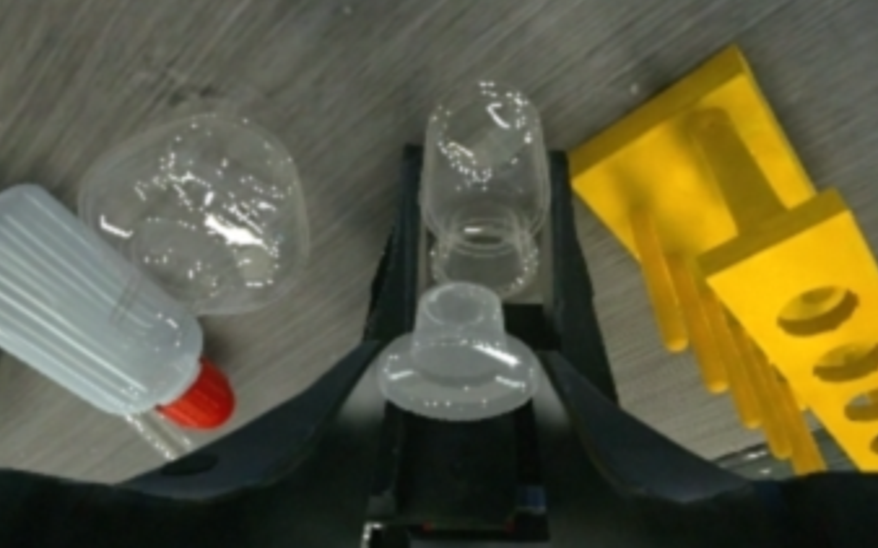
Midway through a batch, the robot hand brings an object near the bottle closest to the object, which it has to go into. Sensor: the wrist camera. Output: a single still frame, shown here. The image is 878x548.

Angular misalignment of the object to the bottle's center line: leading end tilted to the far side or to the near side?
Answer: Near side
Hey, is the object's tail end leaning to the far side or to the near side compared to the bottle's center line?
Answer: Far side
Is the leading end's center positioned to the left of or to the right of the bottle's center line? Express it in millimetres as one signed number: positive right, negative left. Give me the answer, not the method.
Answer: -6.6
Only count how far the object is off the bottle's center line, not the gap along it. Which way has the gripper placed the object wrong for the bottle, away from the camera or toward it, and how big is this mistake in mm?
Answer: Toward the camera, 10.0 mm.
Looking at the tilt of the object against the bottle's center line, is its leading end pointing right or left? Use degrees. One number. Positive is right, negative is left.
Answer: 0
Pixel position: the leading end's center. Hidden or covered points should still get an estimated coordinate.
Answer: (460, 307)
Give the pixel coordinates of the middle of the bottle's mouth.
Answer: (484, 266)
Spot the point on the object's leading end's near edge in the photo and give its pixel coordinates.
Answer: (459, 280)
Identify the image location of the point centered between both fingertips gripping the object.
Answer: (458, 339)
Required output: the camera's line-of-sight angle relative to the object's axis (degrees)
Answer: 53 degrees
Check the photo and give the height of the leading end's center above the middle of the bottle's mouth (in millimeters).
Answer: 25.7 mm
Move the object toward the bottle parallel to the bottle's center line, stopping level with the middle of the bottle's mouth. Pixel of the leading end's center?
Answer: (462, 241)
